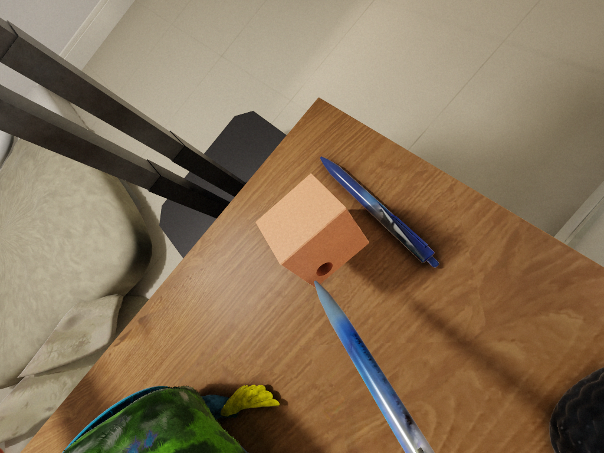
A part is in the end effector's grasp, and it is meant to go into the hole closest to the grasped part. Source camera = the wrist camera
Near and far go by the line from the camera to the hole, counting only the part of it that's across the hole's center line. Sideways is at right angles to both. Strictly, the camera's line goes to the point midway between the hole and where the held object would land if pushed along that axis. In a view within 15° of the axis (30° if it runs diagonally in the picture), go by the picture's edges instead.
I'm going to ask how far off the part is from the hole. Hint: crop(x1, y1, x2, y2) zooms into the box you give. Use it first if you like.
crop(260, 220, 360, 320)
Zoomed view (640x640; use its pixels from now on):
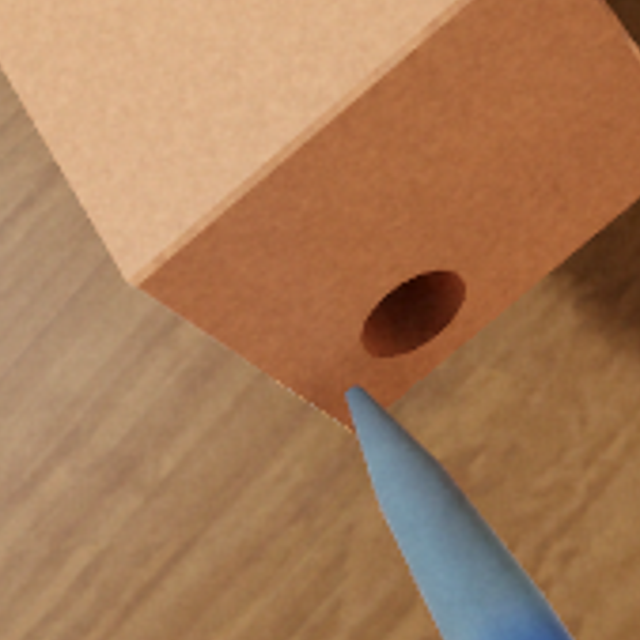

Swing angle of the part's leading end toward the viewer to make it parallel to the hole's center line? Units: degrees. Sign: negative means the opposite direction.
+7

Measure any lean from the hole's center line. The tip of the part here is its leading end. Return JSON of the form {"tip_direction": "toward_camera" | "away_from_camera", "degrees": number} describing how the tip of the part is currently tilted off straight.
{"tip_direction": "away_from_camera", "degrees": 7}

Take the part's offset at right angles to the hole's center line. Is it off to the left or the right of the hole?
left
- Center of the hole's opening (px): (413, 314)
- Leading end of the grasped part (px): (354, 392)
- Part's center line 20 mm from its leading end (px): (447, 545)
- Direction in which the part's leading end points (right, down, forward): [-0.39, -0.55, 0.74]
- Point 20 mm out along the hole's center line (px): (524, 465)
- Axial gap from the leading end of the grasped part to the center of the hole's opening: 3 mm
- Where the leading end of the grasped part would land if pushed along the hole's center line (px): (341, 373)
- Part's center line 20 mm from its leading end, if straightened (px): (460, 551)
